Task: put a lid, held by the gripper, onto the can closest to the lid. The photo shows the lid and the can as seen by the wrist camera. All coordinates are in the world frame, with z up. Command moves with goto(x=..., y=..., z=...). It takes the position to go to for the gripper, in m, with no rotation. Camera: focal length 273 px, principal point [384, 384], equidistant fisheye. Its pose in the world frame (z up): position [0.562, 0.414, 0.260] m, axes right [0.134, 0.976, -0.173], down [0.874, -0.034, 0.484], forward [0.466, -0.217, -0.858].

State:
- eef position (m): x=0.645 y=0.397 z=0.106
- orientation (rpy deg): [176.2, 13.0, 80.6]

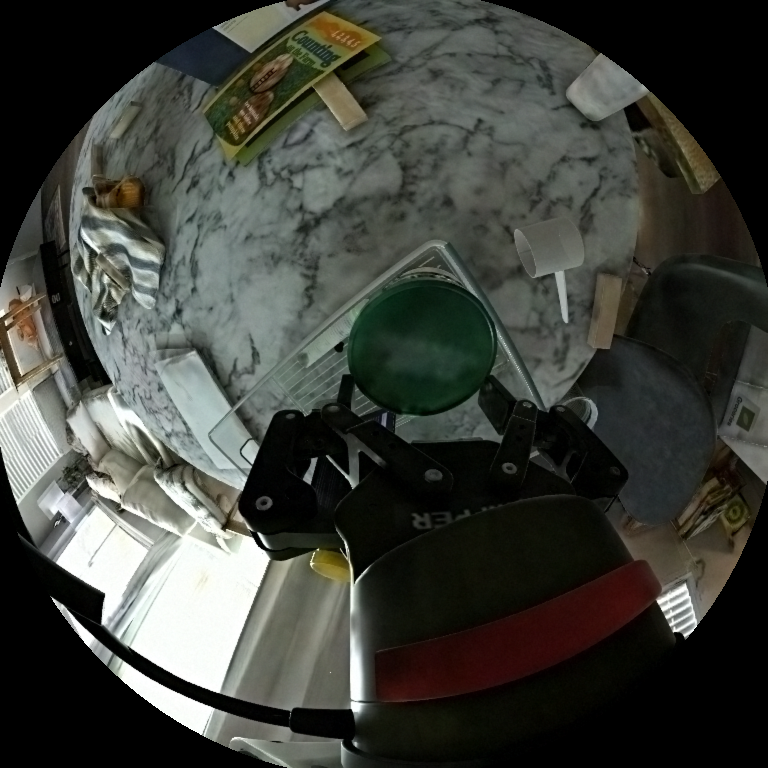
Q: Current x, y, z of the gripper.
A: x=0.645 y=0.397 z=0.106
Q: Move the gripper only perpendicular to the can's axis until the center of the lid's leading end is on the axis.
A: goto(x=0.647, y=0.396, z=0.106)
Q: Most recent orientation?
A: [176.2, 13.0, 80.6]
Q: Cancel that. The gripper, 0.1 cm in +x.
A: goto(x=0.646, y=0.397, z=0.106)
